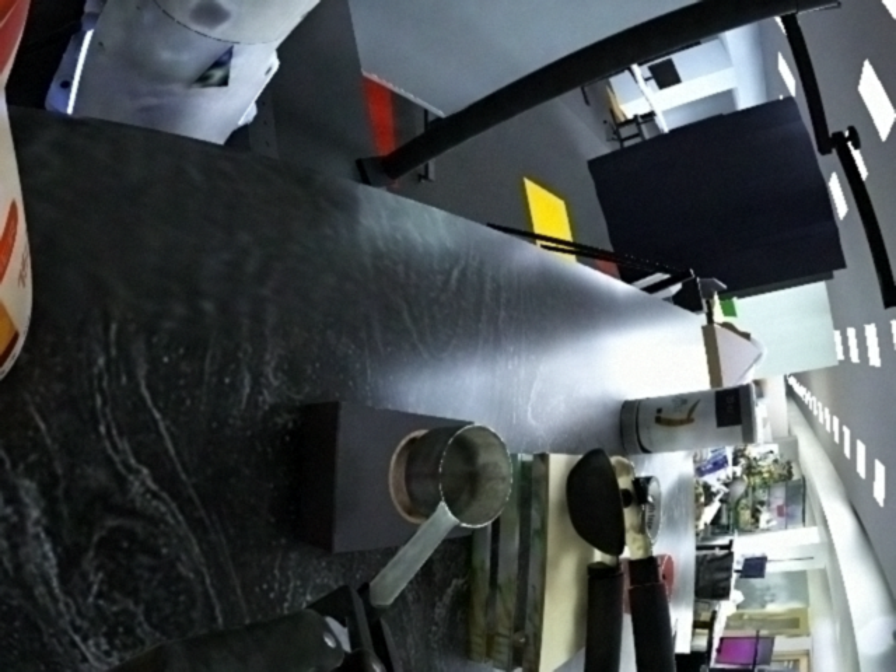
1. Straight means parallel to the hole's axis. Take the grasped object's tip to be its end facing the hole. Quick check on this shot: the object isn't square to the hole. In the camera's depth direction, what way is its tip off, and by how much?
Away from the camera, 7°
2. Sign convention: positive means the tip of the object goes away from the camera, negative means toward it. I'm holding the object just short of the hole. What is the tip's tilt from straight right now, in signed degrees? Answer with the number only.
7
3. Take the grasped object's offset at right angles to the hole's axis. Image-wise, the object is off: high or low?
High
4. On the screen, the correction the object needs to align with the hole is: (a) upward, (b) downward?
(b) downward
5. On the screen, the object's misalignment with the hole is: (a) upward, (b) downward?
(a) upward
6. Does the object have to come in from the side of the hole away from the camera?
No
